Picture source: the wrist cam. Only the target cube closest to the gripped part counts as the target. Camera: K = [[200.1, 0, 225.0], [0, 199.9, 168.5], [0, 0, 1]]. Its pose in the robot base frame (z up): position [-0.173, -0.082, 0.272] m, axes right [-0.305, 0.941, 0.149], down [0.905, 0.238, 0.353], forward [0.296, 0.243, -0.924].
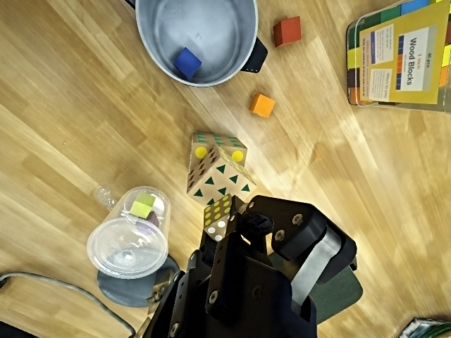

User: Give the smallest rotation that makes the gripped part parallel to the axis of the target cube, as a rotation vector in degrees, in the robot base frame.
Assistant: [-3, -2, 0]
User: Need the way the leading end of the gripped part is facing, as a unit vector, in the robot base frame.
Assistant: [-0.03, 0.06, -1.00]
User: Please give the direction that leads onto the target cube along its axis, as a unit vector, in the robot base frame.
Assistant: [0.00, 0.00, -1.00]
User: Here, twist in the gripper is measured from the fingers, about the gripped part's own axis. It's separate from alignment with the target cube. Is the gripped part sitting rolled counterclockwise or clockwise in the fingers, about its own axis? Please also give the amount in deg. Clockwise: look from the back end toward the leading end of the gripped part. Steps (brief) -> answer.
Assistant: Across its leading end, its midline runs from (212, 219) to (238, 203)
Square in the fingers, that would run from (215, 221) to (235, 201)
So it's rolled about 14° clockwise
So: clockwise, 14 degrees
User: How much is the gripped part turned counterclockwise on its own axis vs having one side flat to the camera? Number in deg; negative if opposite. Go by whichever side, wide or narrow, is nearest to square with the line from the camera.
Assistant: 27
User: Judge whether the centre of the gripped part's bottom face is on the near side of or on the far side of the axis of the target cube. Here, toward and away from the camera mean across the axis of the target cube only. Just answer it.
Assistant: far side
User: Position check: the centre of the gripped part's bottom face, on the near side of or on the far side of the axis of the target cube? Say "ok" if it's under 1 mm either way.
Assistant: far side
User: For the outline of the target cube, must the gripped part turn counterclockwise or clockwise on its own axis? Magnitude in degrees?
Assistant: counterclockwise, 13 degrees
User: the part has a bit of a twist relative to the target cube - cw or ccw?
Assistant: cw
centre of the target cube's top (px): (222, 191)
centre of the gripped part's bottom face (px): (225, 211)
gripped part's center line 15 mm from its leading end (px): (226, 221)
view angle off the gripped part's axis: 34 degrees
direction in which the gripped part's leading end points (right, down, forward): [-0.08, -0.37, 0.93]
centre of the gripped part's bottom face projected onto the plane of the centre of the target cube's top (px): (222, 200)
